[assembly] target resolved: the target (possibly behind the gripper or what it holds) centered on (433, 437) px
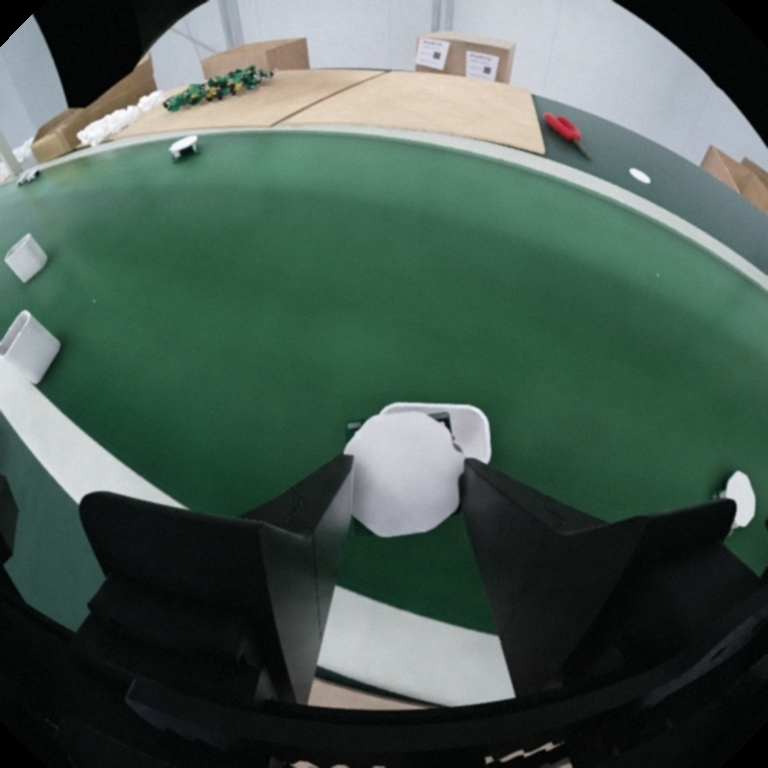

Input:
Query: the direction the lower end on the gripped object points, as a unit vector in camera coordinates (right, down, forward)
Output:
[-0.07, 0.25, 0.96]
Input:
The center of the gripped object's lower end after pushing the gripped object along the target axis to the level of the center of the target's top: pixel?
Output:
(402, 477)
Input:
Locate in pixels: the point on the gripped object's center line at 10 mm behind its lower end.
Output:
(407, 472)
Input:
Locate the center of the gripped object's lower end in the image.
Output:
(403, 472)
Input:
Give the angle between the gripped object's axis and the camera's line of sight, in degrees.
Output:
7.2
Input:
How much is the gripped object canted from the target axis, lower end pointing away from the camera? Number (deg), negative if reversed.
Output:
10.6
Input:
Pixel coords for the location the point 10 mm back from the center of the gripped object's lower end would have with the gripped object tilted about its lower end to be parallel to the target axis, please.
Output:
(404, 465)
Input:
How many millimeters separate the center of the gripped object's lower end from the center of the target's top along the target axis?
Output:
7 mm
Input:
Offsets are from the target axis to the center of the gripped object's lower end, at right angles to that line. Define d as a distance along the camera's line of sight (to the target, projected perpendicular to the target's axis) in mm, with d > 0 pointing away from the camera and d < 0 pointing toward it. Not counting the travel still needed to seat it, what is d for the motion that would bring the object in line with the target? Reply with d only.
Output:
18
